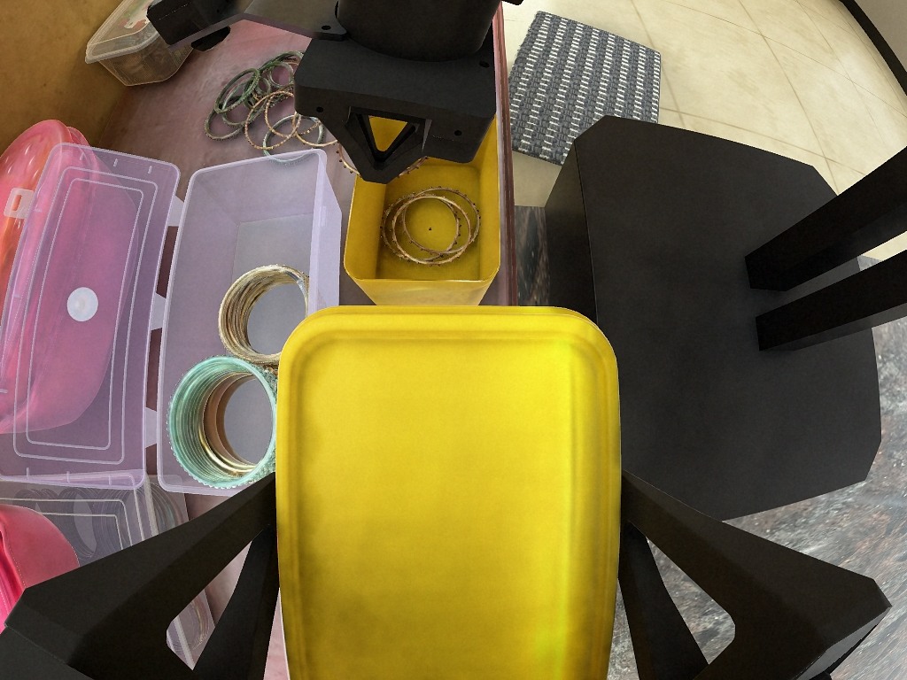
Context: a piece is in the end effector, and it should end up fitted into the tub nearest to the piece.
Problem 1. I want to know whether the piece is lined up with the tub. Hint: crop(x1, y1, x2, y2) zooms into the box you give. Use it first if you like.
crop(150, 0, 590, 440)
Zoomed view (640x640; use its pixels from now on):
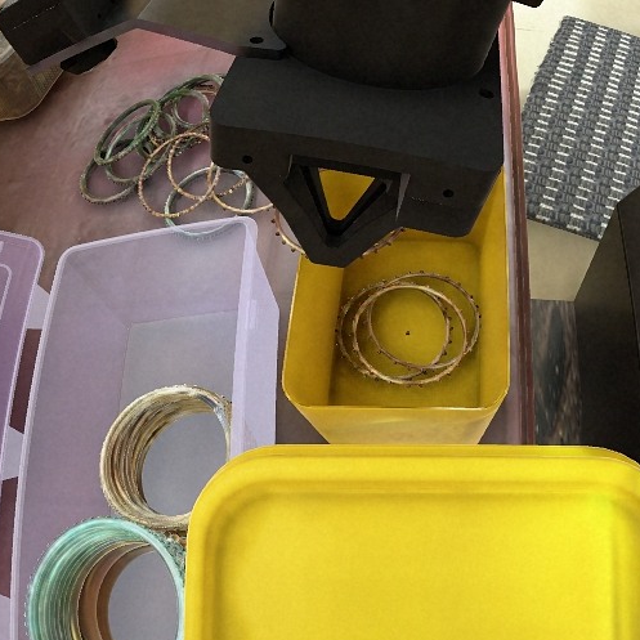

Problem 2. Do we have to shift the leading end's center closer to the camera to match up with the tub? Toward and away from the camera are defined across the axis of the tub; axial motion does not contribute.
Yes

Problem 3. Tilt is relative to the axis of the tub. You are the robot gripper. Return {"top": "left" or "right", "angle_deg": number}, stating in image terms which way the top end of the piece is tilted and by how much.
{"top": "right", "angle_deg": 3.3}

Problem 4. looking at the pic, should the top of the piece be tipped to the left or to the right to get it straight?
left

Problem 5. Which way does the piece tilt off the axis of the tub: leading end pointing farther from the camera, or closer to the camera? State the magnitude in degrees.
Closer, 4.9°

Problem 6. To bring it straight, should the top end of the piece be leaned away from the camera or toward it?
Lean it 4.9 degrees toward the camera.

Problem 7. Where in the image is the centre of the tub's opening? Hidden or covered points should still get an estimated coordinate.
(402, 261)

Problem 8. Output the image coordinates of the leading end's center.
(341, 210)

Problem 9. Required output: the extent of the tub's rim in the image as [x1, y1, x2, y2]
[282, 150, 506, 412]

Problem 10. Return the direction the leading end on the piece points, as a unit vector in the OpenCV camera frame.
[-0.07, 0.29, 0.95]

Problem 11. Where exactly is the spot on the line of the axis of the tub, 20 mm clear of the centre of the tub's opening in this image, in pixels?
(400, 231)

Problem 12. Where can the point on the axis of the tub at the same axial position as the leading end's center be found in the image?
(401, 255)

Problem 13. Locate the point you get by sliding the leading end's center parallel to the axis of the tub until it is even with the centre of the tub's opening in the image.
(342, 215)
